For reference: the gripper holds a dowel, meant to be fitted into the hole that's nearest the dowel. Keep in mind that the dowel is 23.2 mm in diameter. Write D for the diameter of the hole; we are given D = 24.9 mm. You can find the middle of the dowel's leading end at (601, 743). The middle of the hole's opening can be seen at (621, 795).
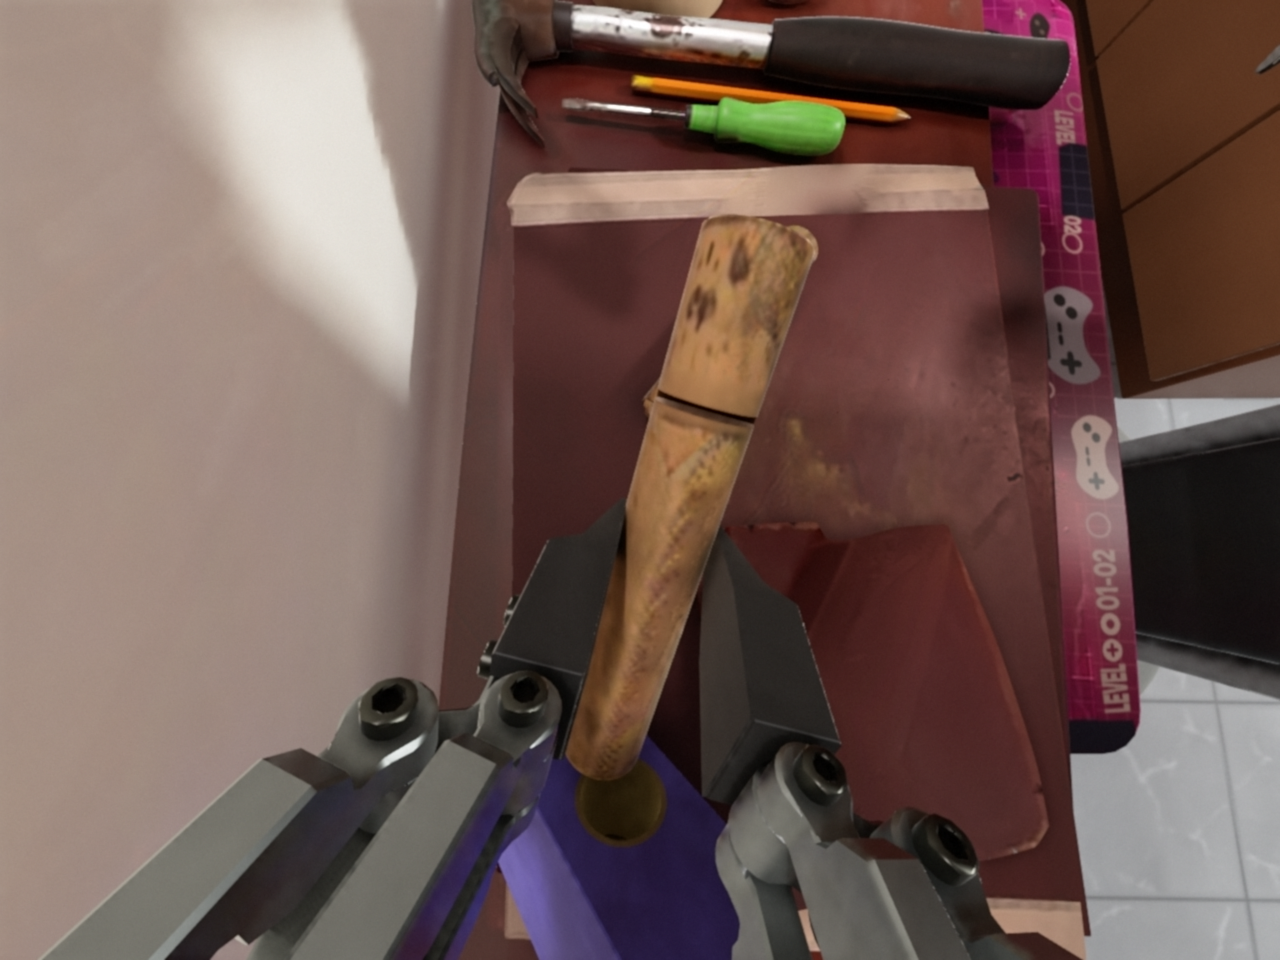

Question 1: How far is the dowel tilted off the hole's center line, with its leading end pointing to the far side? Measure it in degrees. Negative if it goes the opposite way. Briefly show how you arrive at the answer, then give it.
If it were straight, the dowel would be seen about 41° from end-on
It's seen about 41° from end-on
Its back end leans 41 - 41 = 0°
Answer: 0
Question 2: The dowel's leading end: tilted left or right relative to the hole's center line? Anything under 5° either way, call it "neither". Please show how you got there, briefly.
Leading end at (601, 743)
50 mm back along its center line: (643, 605)
If it were straight, that would be at (617, 598)
The difference has a component of 27.6 px right
At about 3.75 px/mm, that's 27.6 / 3.75 = 7.4 mm
Its back end leans asin(7.4 / 50) = 9° that way, so its leading end points left
Answer: Left
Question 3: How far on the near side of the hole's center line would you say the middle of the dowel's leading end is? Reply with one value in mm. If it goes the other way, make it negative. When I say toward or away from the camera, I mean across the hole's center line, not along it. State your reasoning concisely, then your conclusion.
Leading end at (601, 743), hole at (621, 795)
Gap along the axis ≈ 18.0 mm
Pushed straight in, it lands at (596, 788)
Its miss has a component of 4.3 px to the far side
Scale that way ≈ 3.19 px/mm
Offset = 4.3 / 3.19 = 1.3 mm
Answer: -1.3
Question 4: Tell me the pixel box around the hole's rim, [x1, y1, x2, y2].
[580, 758, 660, 840]
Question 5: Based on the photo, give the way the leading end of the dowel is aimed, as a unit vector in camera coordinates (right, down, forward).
[-0.26, 0.92, 0.30]
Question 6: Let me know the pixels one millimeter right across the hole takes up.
3.2
